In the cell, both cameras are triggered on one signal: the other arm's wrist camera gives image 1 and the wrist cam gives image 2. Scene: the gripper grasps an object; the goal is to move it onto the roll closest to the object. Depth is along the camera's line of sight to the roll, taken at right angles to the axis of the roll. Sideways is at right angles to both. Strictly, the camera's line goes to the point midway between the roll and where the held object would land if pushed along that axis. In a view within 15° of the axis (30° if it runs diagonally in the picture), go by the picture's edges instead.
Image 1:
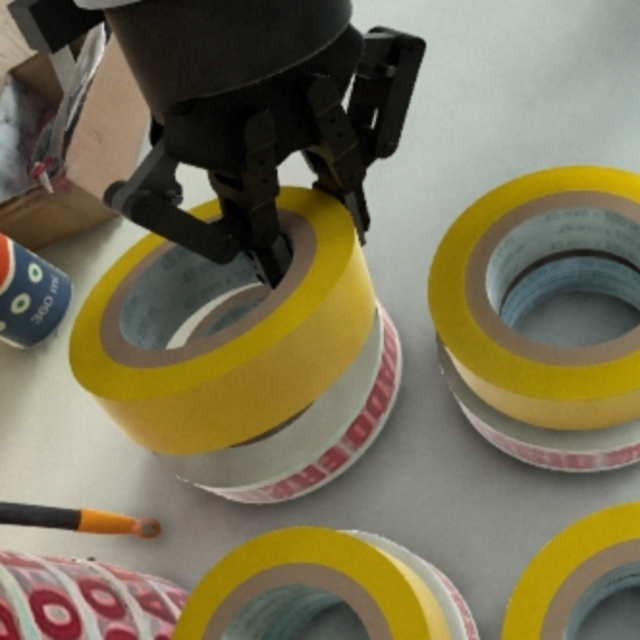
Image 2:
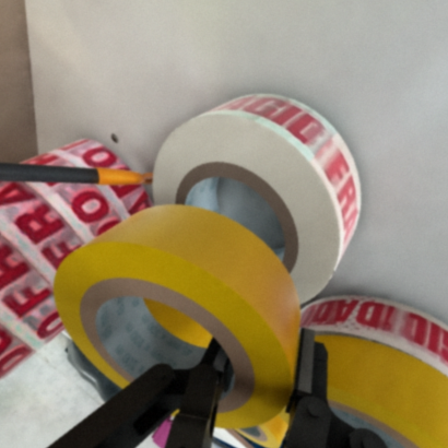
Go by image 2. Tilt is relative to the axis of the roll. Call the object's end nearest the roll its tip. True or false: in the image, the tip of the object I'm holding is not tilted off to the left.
False

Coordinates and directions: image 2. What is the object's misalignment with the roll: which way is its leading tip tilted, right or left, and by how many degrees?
Left, 5.8 degrees

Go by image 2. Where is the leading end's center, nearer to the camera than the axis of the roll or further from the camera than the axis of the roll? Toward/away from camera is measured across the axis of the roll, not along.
further

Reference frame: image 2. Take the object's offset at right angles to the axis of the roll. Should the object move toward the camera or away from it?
toward

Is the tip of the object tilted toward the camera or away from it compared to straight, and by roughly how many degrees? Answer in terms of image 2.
Away from the camera, 17.0°

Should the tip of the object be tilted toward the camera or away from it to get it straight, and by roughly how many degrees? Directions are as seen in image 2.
Toward the camera, 17.0°
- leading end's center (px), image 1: (237,340)
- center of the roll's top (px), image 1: (251,361)
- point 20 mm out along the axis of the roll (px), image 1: (234,348)
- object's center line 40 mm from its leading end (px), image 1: (205,283)
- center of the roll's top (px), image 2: (229,235)
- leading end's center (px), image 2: (194,305)
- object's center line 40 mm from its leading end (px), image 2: (163,354)
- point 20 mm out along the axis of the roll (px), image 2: (213,252)
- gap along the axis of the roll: 50.3 mm
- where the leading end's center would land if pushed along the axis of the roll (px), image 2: (234,260)
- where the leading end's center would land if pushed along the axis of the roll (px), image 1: (279,375)
